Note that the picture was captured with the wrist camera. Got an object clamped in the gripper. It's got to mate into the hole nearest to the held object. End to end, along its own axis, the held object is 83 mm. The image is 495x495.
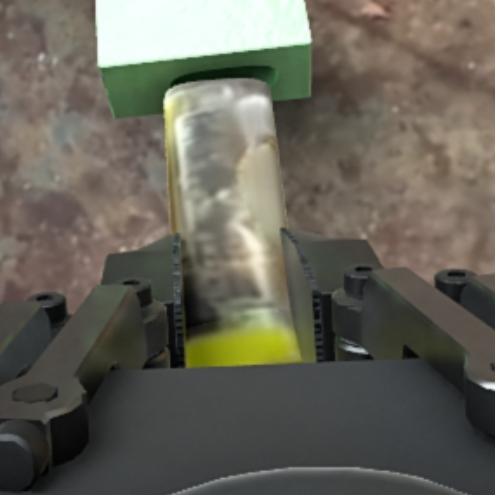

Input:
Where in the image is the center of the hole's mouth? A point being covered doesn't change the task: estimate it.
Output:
[223, 83]

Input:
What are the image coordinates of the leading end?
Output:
[215, 92]

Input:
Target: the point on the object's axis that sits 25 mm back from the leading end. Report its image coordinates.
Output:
[225, 184]

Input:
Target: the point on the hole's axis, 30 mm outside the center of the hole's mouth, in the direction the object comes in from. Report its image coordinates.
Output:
[238, 201]

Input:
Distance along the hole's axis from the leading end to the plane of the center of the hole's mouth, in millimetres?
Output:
3 mm

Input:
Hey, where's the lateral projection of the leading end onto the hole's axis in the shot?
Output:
[224, 92]

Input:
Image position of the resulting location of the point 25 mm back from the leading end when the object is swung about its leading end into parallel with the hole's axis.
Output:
[227, 191]

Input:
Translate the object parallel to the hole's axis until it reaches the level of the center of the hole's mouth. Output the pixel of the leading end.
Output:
[214, 82]

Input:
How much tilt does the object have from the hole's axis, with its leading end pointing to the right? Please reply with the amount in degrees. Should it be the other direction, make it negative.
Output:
1

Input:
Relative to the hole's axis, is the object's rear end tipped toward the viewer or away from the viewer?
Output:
toward

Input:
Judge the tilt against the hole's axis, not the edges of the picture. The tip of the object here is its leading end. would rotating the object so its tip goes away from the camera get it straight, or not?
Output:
no

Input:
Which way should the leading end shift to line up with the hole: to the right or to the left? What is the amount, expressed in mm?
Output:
right, 2 mm
